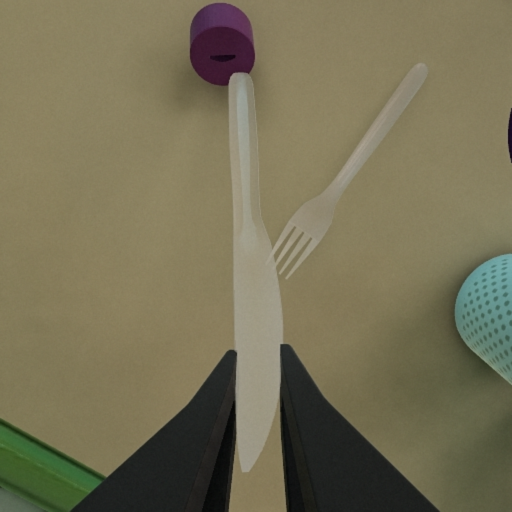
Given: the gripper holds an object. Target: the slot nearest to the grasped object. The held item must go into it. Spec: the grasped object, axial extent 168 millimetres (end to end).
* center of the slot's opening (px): (222, 58)
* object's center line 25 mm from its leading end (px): (242, 107)
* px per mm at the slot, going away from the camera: 1.9
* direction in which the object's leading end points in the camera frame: [-0.06, -0.88, 0.47]
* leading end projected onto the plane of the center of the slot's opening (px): (239, 68)

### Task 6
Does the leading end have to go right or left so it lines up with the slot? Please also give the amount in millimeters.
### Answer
8.0 mm left

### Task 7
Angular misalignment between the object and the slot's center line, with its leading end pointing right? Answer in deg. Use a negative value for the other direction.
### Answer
1

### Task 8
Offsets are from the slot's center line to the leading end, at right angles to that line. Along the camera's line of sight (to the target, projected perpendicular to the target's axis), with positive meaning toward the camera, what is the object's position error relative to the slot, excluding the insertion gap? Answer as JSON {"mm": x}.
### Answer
{"mm": -5.9}

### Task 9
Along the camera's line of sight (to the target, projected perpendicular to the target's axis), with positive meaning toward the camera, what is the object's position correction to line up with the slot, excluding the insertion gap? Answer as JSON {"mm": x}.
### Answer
{"mm": 5.9}

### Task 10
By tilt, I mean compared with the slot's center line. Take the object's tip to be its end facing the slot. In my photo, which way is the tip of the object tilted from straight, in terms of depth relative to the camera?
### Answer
Away from the camera

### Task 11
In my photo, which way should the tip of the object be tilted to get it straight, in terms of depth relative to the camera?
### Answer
Toward the camera
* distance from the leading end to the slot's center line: 9.9 mm
